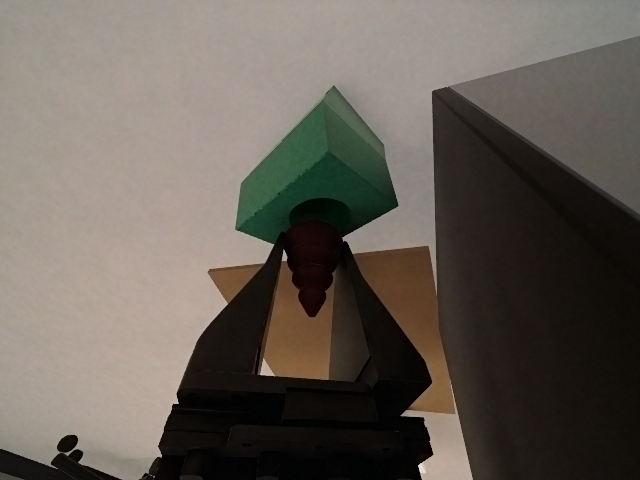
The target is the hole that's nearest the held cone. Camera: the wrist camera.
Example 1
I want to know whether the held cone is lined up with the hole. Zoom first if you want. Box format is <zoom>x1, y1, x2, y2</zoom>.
<zoom>200, 120, 430, 350</zoom>
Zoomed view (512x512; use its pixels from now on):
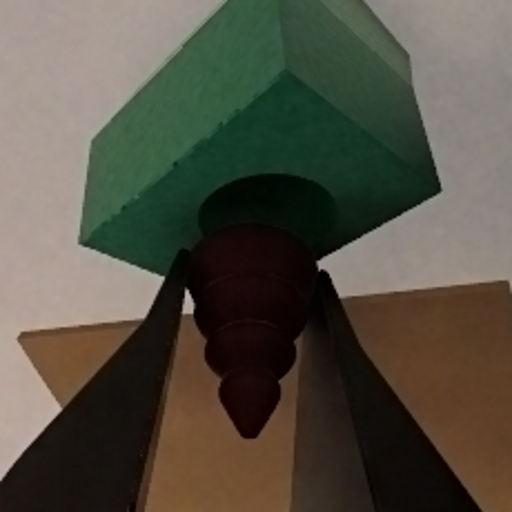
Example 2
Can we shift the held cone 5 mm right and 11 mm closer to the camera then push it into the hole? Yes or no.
No. Swing the held cone's rear end 3° right and 13° farther from the camera, pivoting on its leading end. Then make that move, and slide it straight in.
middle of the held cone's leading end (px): (251, 258)
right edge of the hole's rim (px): (337, 215)
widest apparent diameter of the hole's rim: 140 px
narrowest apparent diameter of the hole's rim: 83 px
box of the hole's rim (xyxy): [197, 174, 337, 257]
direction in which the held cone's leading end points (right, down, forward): [-0.01, -0.72, 0.70]
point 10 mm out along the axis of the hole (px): (270, 252)
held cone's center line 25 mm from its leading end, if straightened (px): (256, 344)
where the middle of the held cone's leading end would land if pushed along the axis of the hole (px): (250, 244)
